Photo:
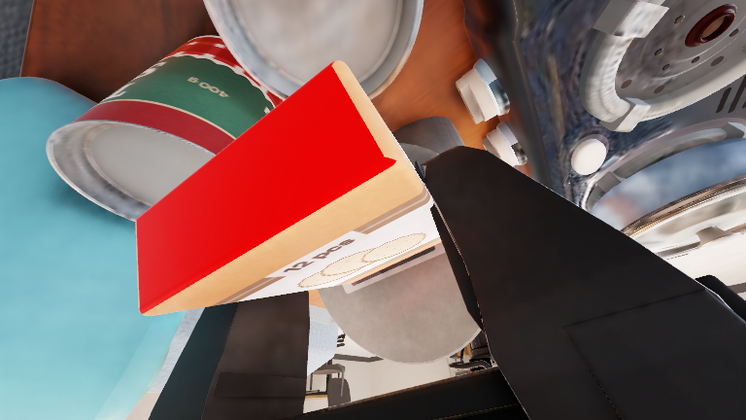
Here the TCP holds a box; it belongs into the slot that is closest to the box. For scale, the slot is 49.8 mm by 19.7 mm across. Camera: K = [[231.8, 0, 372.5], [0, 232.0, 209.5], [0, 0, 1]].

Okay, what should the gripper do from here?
Tilt the box's back end 7.9° toward the bottom of the picture and 11.9° to the far side, pivoting on its leading end. Shift the box 3.3 mm toward the bottom of the picture and 11.2 mm to the far side. Then guide it straight in.
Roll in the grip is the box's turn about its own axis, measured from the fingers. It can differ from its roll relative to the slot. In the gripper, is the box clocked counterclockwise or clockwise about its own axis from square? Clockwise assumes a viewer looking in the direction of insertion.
Counterclockwise
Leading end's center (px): [391, 240]
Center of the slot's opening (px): [380, 250]
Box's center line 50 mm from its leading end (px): [317, 221]
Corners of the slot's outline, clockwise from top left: [337, 251], [414, 206], [435, 249], [351, 287]
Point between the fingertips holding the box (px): [349, 232]
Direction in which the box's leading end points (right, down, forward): [0.40, 0.20, 0.89]
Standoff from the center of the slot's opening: 7.6 mm
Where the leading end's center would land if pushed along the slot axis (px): [399, 238]
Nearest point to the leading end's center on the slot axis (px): [371, 252]
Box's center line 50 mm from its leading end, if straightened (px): [288, 259]
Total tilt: 14.3°
